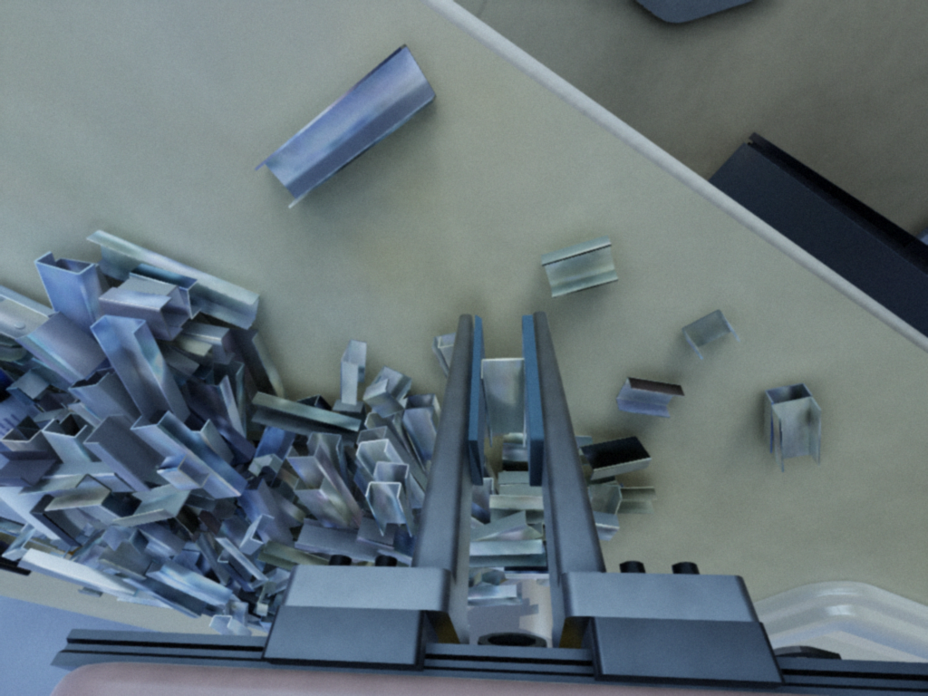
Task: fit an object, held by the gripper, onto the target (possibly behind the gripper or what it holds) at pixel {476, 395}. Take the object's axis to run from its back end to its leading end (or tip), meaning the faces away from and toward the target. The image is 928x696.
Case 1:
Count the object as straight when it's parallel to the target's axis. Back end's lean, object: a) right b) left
a
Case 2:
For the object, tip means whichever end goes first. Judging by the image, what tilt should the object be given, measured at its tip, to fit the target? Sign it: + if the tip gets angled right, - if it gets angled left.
3°
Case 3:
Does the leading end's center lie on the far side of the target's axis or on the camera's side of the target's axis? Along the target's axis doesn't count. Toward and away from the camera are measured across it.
Camera's side
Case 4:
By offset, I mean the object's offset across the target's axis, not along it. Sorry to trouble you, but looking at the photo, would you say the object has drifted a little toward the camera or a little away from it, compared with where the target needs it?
toward
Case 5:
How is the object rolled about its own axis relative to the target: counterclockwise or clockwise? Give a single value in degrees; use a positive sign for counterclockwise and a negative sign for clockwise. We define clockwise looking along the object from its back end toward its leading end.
-12
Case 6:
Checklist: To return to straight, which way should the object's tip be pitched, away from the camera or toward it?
The tip should be pitched 15° away from the camera.
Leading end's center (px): [505, 400]
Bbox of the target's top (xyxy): [436, 341, 509, 438]
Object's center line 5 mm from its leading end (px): [505, 414]
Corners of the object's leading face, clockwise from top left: [480, 359], [526, 357], [524, 431], [490, 431]
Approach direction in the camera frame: [0.08, -0.65, 0.75]
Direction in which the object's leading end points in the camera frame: [0.03, -0.83, 0.56]
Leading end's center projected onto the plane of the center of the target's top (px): [505, 376]
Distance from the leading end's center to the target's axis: 14.4 mm
